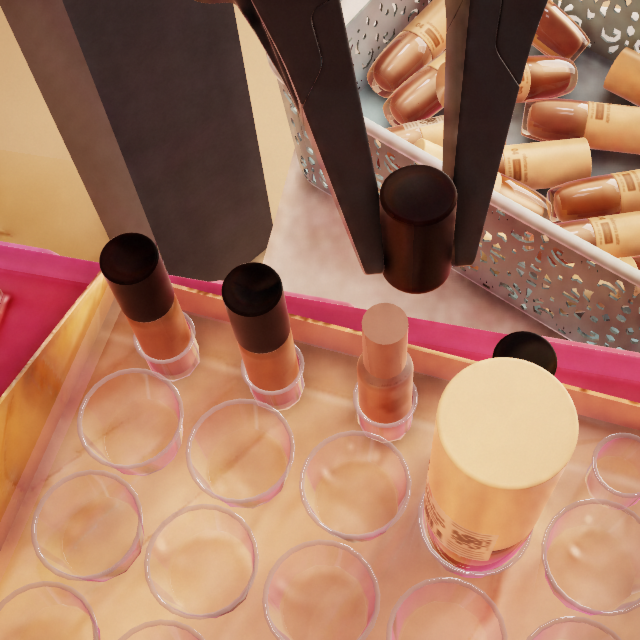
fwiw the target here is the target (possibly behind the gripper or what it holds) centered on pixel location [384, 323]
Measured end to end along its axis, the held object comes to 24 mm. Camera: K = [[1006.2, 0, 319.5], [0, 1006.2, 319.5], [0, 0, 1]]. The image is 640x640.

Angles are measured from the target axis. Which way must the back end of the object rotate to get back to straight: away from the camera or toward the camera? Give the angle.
Toward the camera, 5.1°

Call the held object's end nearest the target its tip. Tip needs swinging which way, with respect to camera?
Away from the camera.

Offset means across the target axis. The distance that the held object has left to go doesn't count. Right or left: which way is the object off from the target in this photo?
It's off to the right.

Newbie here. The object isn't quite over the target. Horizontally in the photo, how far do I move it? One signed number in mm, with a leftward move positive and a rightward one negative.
+6.3 mm
